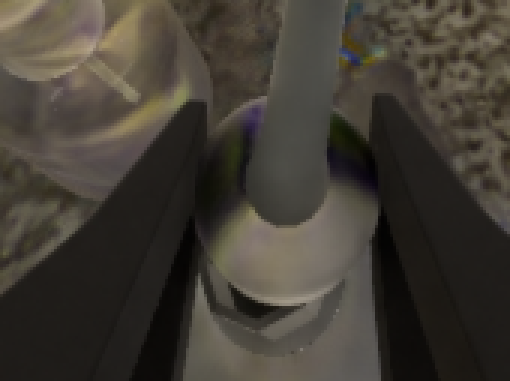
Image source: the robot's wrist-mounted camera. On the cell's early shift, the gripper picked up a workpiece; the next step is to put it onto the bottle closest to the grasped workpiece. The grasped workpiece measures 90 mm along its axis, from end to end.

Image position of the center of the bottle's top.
(257, 253)
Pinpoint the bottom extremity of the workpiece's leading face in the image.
(283, 305)
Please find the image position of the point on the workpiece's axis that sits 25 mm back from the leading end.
(287, 178)
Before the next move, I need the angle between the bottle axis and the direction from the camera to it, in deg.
15 degrees
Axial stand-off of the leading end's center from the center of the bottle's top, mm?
Can't tell exactly from nearly end-on: roughly 1 to 15 mm. A look from the side would settle it.
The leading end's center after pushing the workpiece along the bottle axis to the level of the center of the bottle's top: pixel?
(290, 216)
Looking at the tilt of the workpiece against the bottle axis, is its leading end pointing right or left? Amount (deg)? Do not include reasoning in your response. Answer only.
left, 9 degrees
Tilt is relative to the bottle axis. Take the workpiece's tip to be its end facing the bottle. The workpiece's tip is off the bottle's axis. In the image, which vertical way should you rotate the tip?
Down
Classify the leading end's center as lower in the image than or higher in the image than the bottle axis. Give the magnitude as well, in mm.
higher, 5 mm
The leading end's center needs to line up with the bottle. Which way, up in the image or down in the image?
down
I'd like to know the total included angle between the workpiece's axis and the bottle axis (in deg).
10 degrees
